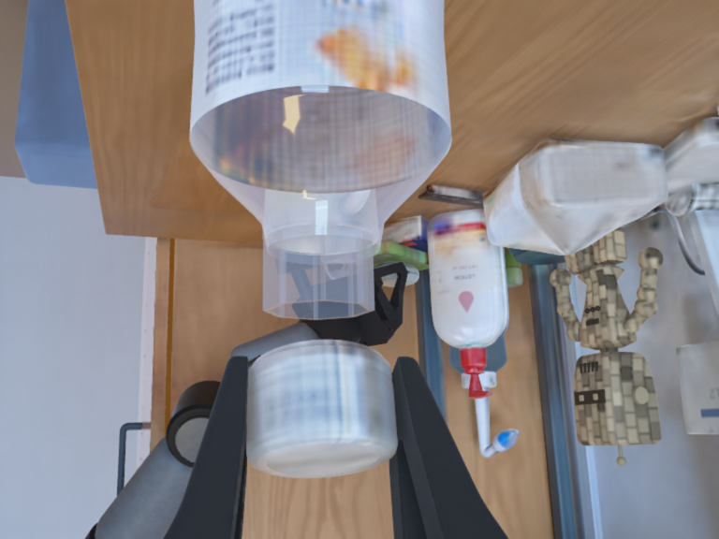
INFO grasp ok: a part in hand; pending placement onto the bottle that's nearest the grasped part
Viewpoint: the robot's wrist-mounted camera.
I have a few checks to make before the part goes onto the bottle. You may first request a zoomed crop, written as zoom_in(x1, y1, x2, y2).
zoom_in(200, 260, 460, 520)
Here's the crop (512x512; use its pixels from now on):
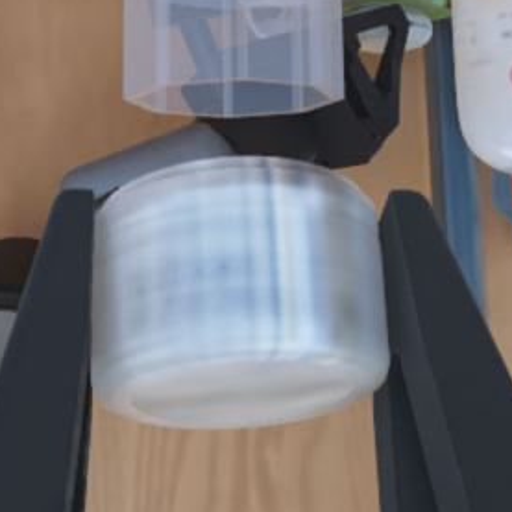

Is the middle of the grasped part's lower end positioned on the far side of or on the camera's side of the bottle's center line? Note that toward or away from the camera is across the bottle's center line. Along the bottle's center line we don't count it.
camera's side

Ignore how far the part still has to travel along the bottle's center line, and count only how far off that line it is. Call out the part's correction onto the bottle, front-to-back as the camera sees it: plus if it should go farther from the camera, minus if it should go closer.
+6 mm
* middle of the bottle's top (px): (234,99)
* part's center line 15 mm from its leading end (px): (240,350)
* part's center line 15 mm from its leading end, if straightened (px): (234,357)
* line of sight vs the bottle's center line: 80°

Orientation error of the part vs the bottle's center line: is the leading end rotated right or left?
left

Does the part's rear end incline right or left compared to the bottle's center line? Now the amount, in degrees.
right, 2°
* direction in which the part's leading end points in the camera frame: [-0.08, -0.86, 0.51]
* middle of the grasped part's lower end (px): (232,208)
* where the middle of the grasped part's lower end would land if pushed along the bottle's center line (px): (231,89)
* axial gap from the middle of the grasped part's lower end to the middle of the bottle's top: 13 mm

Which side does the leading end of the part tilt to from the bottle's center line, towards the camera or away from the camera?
away

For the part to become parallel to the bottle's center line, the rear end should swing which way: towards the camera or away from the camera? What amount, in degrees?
away, 17°
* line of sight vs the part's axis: 67°
